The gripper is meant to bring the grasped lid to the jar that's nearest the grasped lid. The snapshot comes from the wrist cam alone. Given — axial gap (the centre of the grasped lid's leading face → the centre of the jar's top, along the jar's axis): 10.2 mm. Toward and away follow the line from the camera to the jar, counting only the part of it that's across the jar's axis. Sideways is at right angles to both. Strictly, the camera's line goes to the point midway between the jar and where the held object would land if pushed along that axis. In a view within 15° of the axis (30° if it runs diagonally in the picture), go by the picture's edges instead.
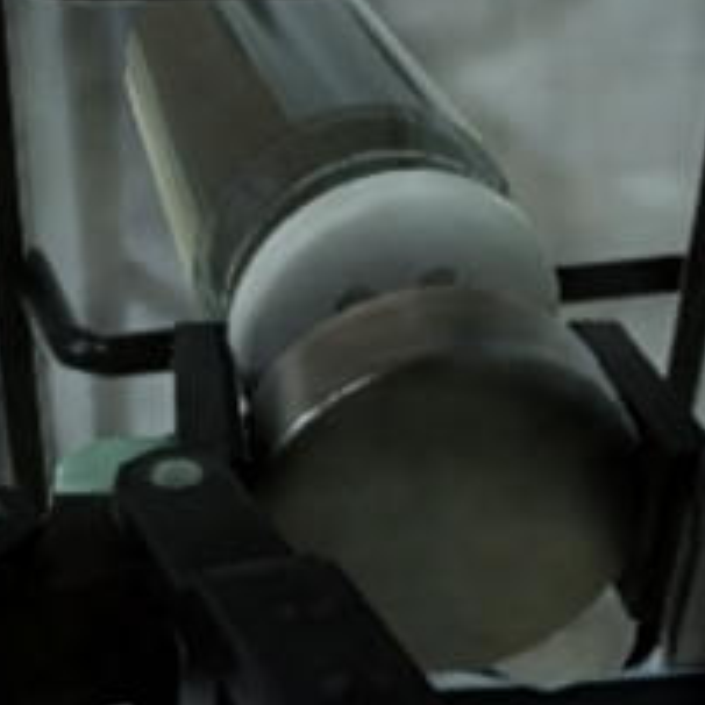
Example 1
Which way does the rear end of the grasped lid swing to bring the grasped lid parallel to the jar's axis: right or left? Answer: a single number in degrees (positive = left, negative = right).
-4

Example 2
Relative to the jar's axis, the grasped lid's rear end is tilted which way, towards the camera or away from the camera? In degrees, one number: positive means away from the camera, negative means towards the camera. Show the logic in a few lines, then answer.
If it were straight, the grasped lid would be seen about 42° from end-on
It's seen about 36° from end-on
Its rear end leans 42 - 36 = 6° towards the camera, so its leading end points away from the camera
Answer: -6

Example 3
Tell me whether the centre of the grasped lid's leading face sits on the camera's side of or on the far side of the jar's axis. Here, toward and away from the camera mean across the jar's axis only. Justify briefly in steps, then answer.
Leading end at (425, 455), jar at (404, 344)
Gap along the axis ≈ 10.2 mm
Pushed straight on, it lands at (400, 403)
Its miss has a component of 50.8 px away from the camera
Scale that way ≈ 6.72 px/mm
Offset = 50.8 / 6.72 = 7.6 mm
Answer: far side

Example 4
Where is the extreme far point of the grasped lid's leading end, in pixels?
(488, 584)

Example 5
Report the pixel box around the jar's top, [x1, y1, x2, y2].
[237, 192, 561, 479]

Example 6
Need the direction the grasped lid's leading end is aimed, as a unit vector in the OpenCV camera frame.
[-0.03, -0.46, 0.89]
